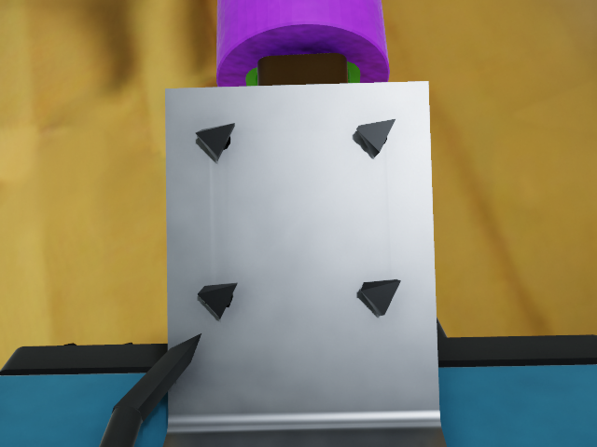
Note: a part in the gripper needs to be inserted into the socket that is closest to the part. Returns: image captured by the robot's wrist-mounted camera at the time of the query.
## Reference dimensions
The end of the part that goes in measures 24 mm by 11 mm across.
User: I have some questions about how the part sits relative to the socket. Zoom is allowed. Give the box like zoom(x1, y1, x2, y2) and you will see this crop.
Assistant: zoom(220, 0, 390, 170)
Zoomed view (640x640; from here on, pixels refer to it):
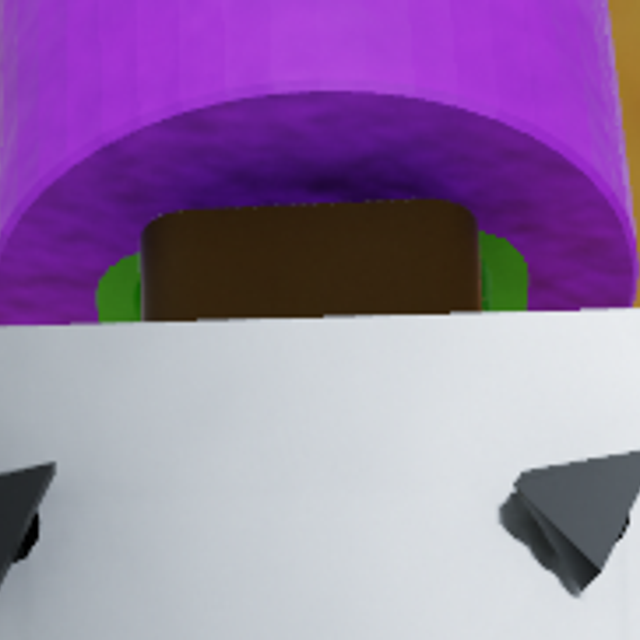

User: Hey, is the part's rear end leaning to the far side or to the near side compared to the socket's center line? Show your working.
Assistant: If it were straight, the part would be seen about 52° from end-on
It's seen about 60° from end-on
Its rear end leans 60 - 52 = 8° to the far side, so its leading end points to the near side
=> Far side

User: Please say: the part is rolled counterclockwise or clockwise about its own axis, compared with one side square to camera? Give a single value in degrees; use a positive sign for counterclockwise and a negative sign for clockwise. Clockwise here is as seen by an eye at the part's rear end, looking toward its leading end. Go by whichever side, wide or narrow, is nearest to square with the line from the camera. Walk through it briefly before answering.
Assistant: Across its leading end, its midline runs from (142, 251) to (478, 236)
Square to the camera, that would run from (141, 249) to (477, 238)
So it's rolled about 1° counterclockwise
=> +1

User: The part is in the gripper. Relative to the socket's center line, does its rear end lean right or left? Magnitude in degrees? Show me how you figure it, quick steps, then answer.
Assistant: Leading end at (309, 243)
10 mm back along its center line: (313, 369)
If it were straight, that would be at (315, 358)
The difference has a component of 2.9 px left
At about 14.29 px/mm, that's 2.9 / 14.29 = 0.2 mm
Its rear end leans asin(0.2 / 10) = 1° that way, so its leading end points right
=> Left, 1 degree

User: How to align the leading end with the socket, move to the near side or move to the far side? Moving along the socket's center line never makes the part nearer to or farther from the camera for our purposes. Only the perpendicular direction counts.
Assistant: Far side

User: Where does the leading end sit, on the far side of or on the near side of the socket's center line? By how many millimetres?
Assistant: Near side, 10.9 mm

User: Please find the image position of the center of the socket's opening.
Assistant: (313, 308)

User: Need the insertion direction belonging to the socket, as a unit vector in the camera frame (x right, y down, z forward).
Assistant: [-0.04, -0.90, 0.43]

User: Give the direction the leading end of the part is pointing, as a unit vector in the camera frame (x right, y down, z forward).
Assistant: [-0.02, -0.95, 0.30]

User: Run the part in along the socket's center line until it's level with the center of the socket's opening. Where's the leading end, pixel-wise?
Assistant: (308, 216)

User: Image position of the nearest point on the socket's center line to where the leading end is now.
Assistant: (314, 334)
